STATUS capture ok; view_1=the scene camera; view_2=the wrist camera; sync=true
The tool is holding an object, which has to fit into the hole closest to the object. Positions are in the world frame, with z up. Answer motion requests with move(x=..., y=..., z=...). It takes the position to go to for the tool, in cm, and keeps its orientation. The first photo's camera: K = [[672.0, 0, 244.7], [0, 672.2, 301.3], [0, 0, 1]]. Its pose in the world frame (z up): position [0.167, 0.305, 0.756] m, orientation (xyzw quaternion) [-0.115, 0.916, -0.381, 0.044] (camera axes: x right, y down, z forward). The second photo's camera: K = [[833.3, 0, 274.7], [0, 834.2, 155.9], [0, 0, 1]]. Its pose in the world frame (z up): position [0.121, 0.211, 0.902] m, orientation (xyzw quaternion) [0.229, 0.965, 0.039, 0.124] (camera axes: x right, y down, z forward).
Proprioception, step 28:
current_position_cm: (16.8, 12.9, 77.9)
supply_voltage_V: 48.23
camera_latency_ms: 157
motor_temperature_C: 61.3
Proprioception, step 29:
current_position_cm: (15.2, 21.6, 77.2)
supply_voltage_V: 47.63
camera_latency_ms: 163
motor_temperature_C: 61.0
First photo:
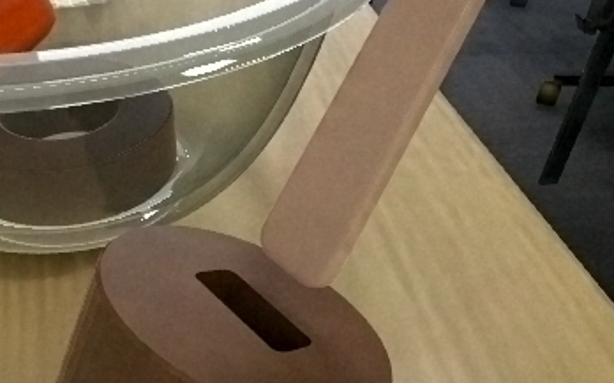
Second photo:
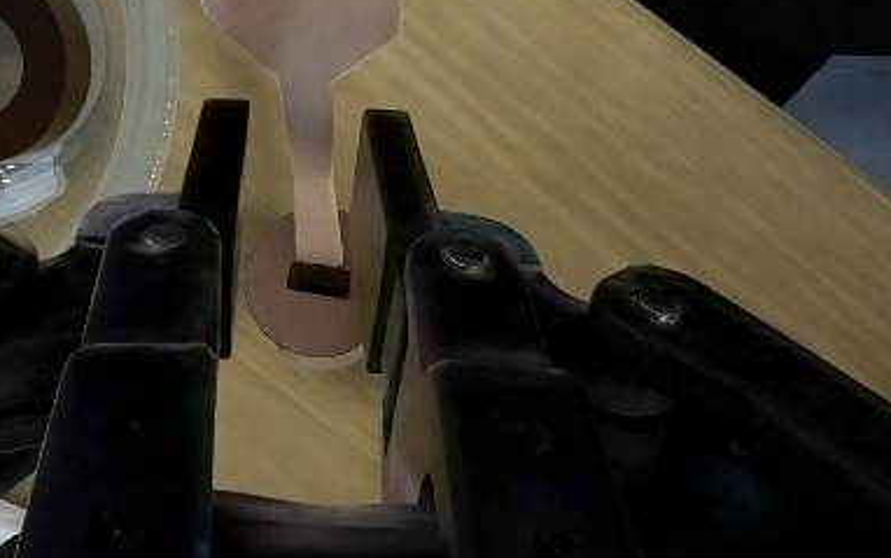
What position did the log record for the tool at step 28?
(16.8, 12.9, 77.9)

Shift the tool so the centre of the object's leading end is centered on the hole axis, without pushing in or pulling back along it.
move(x=15.4, y=22.0, z=77.4)
